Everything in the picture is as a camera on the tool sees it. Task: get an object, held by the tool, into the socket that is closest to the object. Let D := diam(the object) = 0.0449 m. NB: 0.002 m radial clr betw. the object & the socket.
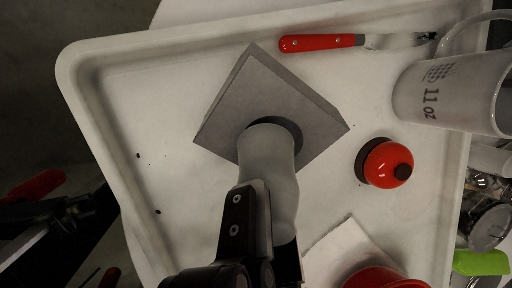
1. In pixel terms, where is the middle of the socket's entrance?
(272, 142)
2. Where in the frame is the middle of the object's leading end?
(265, 146)
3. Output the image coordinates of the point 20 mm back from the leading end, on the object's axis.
(266, 165)
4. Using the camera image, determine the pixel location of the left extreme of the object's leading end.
(237, 147)
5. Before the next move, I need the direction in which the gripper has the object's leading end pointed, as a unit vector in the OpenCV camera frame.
[0.01, -0.66, 0.75]
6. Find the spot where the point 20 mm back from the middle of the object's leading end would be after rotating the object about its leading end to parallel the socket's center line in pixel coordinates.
(265, 164)
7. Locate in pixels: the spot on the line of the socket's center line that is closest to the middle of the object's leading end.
(272, 144)
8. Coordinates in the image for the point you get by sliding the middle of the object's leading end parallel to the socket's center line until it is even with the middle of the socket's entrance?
(265, 144)
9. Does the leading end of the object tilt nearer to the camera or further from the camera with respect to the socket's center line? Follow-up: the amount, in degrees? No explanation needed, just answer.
4 deg nearer
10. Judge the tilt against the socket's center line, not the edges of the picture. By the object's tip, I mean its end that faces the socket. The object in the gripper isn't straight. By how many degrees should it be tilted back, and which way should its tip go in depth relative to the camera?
4°, tip away from the camera
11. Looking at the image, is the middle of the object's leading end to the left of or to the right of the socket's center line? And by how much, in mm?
5 mm left
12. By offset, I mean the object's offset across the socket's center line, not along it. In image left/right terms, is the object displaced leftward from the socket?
Yes
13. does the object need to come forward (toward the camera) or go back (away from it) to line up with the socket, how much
forward, 2 mm
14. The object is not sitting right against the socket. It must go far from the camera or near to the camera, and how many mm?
Near to the camera, by 2 mm.
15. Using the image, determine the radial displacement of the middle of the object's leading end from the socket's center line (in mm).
5
